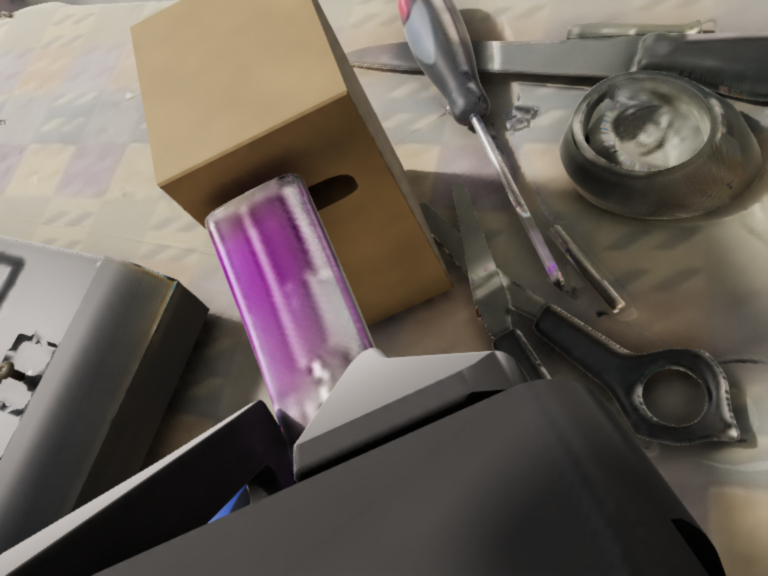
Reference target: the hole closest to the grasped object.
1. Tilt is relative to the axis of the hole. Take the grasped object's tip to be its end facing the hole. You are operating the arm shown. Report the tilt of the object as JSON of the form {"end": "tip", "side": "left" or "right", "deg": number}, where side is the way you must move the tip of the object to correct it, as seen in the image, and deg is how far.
{"end": "tip", "side": "right", "deg": 5}
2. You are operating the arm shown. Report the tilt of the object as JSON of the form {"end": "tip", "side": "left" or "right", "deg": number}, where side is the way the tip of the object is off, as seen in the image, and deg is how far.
{"end": "tip", "side": "left", "deg": 5}
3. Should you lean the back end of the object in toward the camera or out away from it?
toward
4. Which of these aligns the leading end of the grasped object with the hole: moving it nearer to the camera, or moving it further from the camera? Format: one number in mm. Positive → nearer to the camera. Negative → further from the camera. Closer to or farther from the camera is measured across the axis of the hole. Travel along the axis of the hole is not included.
-11
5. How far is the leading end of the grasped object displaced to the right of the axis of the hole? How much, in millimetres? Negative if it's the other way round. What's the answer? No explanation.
-11
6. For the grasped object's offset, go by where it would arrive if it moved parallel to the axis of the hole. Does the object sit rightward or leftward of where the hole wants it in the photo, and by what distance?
Leftward, 11 mm
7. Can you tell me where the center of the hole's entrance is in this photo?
(307, 202)
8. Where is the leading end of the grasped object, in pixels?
(251, 197)
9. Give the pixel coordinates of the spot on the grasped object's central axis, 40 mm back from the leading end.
(316, 368)
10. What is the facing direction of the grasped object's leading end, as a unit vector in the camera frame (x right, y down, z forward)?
[-0.38, -0.88, 0.29]
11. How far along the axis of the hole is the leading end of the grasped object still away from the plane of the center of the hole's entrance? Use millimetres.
4 mm
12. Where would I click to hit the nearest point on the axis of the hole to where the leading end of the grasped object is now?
(310, 214)
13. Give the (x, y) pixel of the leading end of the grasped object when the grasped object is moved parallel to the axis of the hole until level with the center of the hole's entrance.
(248, 184)
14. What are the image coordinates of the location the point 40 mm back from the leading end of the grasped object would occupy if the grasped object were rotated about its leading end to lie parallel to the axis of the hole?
(294, 359)
